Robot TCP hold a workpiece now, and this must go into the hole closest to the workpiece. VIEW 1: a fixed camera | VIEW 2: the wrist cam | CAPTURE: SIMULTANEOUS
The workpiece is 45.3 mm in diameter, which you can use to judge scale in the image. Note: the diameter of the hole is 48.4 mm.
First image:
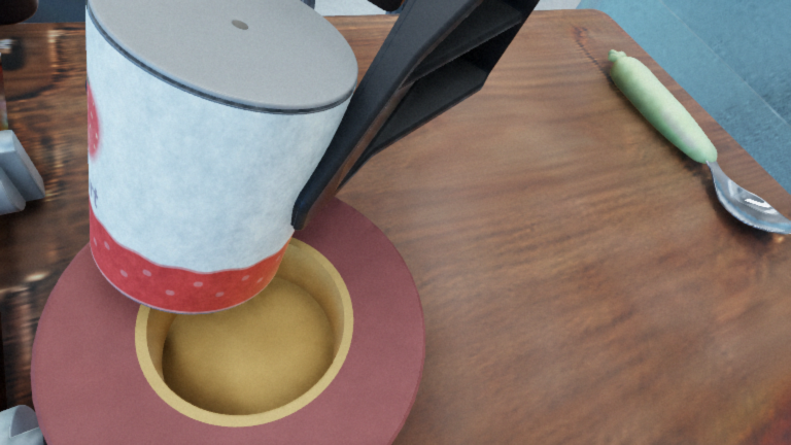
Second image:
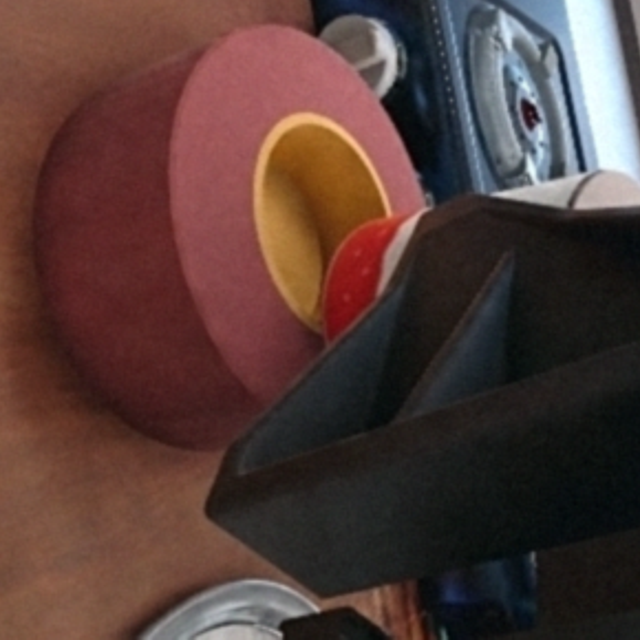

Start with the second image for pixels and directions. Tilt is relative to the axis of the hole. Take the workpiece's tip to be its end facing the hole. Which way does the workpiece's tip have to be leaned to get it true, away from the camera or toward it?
Toward

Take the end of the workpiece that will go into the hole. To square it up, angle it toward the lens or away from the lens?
Toward the lens

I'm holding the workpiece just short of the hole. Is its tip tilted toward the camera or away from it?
Away from the camera.

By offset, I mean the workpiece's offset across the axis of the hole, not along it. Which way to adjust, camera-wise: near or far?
Near.

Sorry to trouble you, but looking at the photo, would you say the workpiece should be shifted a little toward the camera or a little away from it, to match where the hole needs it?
toward

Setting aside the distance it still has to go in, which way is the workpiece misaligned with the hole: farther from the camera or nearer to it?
Farther

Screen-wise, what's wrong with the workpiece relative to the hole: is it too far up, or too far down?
It's too far down on the screen.

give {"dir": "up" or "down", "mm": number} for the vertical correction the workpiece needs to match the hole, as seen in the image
{"dir": "up", "mm": 23.1}

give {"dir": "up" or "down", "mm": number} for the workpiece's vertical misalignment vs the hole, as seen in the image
{"dir": "down", "mm": 23.1}

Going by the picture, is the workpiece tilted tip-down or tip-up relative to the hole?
tip-up
